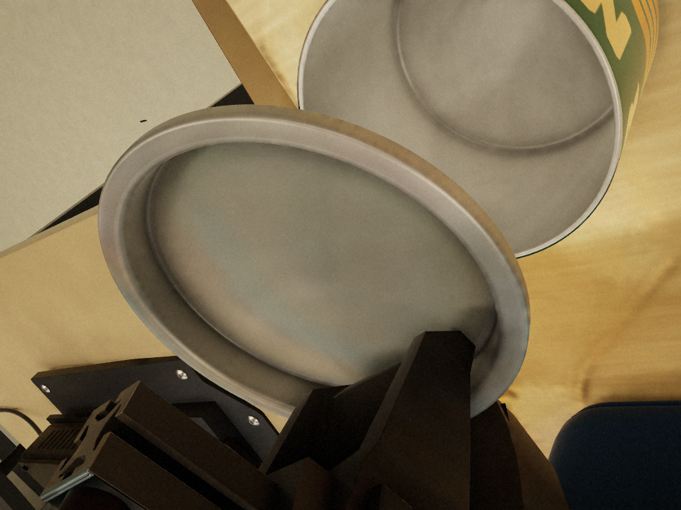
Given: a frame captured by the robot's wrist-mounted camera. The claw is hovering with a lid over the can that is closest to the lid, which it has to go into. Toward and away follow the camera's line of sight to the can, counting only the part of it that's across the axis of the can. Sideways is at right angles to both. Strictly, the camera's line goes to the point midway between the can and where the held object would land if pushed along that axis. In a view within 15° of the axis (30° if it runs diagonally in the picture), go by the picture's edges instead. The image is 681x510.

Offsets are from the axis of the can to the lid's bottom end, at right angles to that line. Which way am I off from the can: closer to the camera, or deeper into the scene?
Deeper into the scene.

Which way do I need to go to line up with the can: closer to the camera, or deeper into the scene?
Closer to the camera.

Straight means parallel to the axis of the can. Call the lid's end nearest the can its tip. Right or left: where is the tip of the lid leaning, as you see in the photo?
left

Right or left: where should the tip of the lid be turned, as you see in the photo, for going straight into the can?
right
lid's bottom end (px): (317, 269)
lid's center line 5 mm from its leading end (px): (307, 291)
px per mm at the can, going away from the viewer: 4.4
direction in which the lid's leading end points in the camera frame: [0.30, -0.67, 0.68]
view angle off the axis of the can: 34°
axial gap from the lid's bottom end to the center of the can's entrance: 39.9 mm
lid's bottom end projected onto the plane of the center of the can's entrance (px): (412, 149)
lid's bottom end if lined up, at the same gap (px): (349, 251)
